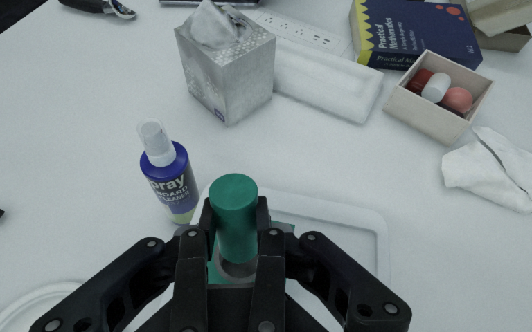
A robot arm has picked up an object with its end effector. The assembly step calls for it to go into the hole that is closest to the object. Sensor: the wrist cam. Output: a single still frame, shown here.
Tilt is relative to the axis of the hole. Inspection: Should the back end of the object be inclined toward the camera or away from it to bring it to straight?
The back end should be inclined 14° toward the camera.
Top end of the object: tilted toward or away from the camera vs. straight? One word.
away
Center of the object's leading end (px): (239, 245)
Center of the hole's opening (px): (240, 255)
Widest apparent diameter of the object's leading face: 41 px
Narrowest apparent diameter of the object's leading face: 35 px
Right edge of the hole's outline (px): (262, 252)
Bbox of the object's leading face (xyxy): [219, 228, 259, 263]
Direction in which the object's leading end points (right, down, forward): [0.00, 0.73, 0.69]
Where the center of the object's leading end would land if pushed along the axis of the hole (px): (240, 254)
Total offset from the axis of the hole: 0.6 mm
